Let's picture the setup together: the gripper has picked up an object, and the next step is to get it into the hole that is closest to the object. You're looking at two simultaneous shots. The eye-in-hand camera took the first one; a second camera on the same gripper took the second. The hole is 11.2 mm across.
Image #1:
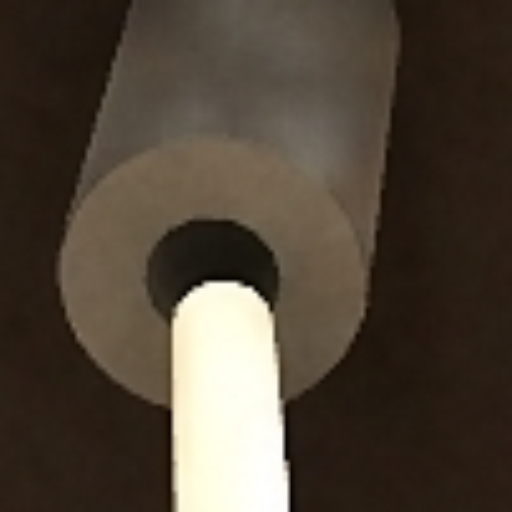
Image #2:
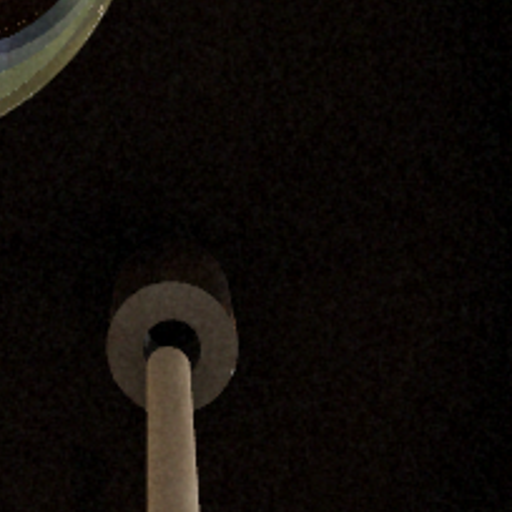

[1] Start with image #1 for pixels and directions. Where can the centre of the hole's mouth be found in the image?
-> [212, 279]
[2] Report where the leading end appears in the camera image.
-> [222, 327]
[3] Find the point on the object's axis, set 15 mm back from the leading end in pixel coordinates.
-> [226, 408]
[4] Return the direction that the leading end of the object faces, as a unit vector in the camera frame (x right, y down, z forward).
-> [-0.10, -0.26, 0.96]
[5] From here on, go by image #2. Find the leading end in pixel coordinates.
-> [168, 367]
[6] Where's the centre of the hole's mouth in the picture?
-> [171, 349]
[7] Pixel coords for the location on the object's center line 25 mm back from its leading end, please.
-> [170, 423]
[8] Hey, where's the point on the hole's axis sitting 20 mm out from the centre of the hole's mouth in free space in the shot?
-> [171, 375]
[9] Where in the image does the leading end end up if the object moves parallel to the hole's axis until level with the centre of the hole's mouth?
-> [168, 356]
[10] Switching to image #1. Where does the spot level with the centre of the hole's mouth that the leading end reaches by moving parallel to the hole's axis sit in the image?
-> [232, 279]
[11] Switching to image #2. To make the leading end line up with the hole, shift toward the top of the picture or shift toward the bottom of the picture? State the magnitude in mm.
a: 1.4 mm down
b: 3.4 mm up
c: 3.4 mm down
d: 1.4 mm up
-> d
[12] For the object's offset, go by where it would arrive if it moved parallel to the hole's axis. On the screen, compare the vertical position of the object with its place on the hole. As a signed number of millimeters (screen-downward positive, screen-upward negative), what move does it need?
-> -1.4 mm
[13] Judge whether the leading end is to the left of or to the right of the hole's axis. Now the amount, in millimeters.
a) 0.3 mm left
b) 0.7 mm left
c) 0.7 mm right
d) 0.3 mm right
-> b
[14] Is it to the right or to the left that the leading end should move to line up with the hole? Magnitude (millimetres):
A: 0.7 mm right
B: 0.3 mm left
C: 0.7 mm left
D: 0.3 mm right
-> A
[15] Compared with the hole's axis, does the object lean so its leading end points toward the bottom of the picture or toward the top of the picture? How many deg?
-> Up, 8°
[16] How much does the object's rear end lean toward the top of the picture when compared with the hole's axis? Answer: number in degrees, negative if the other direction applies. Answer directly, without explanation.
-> -8
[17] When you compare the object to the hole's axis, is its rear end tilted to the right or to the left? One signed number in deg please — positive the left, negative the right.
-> -1
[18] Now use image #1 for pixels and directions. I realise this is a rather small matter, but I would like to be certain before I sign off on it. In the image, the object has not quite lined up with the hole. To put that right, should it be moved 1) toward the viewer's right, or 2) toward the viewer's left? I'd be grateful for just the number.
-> 2
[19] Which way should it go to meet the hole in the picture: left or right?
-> Left
